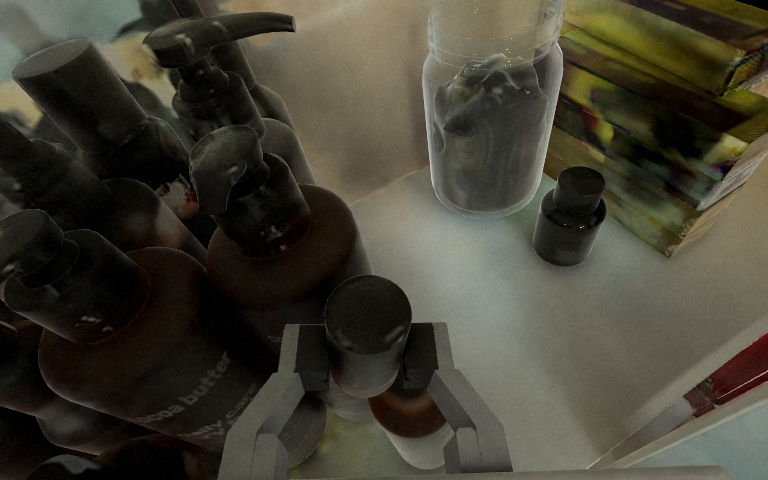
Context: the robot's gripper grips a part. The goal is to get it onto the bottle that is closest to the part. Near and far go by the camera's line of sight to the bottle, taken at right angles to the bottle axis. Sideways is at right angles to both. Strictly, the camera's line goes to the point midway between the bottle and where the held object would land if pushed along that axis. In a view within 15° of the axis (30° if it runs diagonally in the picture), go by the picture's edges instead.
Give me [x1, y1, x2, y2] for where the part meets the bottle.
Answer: [260, 240, 500, 480]
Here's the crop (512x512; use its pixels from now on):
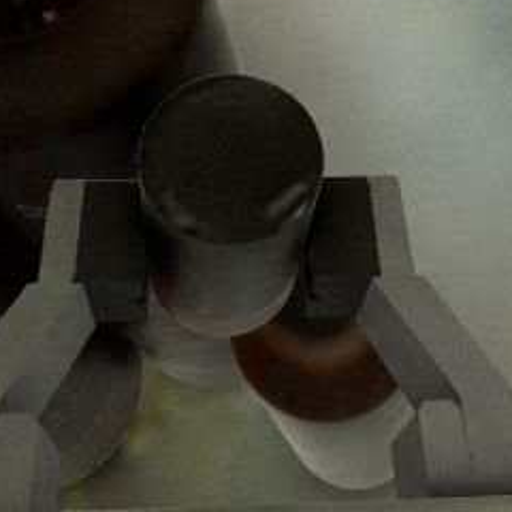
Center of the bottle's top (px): (318, 304)
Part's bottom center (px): (222, 263)
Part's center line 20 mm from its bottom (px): (226, 221)
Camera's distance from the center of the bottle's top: 18.7 cm
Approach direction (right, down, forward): [0.17, 0.61, 0.78]
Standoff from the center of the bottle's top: 30.5 mm
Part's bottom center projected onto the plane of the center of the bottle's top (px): (251, 313)
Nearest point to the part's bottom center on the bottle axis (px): (300, 252)
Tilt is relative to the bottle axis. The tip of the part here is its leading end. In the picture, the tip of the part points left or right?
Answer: left
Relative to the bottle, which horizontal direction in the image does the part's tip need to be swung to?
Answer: Right
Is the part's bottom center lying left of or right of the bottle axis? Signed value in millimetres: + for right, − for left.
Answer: -13.8
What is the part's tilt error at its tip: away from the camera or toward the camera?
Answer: The tip is off by 6° away from the camera.
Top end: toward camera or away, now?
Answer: toward
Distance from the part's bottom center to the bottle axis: 14.7 mm
